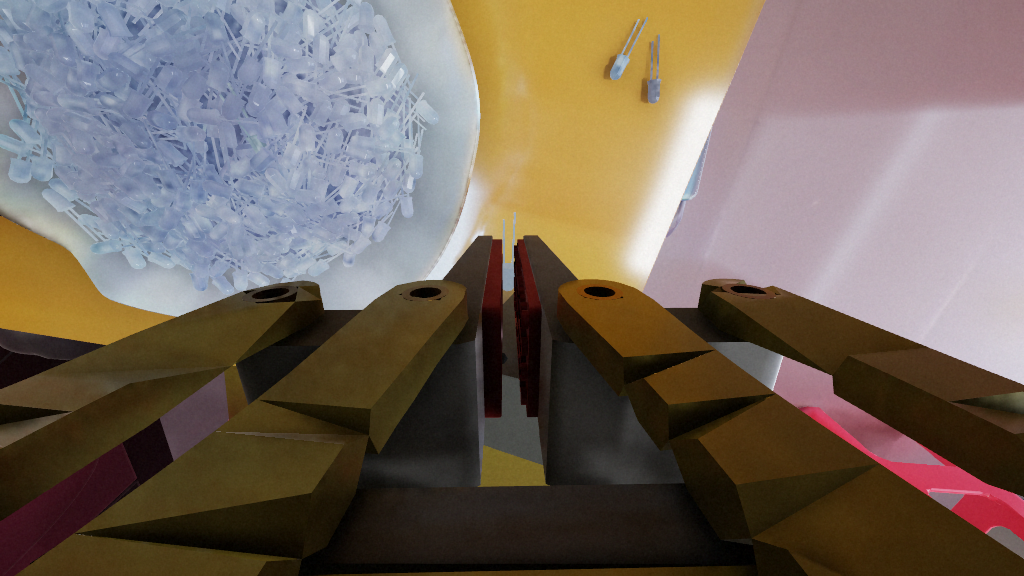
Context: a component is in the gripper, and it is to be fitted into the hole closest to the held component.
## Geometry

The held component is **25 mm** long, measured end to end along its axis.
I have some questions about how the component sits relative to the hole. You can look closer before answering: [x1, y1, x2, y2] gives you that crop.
[370, 180, 640, 450]
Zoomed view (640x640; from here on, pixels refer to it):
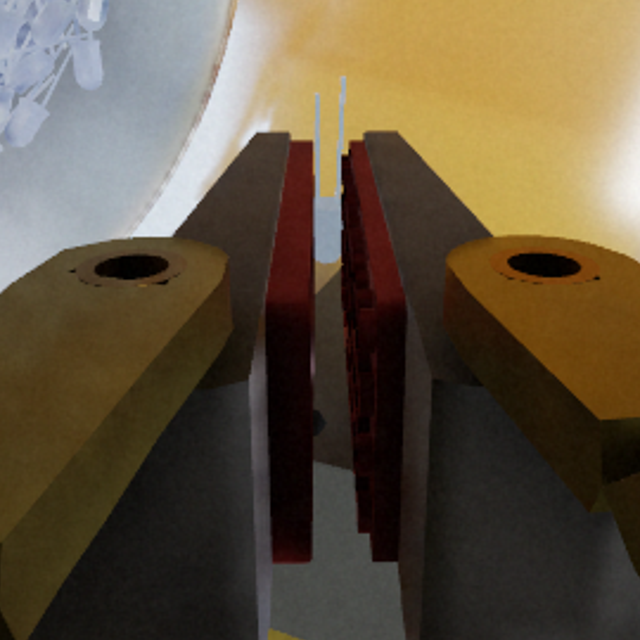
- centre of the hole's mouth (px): [297, 422]
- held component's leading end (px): [325, 261]
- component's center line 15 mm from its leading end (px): [329, 156]
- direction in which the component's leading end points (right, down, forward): [-0.03, 0.92, 0.40]
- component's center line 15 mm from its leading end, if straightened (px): [327, 155]
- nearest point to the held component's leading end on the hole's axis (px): [297, 248]
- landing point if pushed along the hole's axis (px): [322, 441]
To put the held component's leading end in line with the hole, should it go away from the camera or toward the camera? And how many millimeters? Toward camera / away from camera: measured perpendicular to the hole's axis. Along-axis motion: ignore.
away, 4.8 mm
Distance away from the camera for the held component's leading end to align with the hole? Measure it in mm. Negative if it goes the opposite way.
4.8
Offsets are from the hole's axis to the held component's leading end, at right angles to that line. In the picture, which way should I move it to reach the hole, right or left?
left
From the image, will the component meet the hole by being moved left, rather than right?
Yes
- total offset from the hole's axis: 6.2 mm
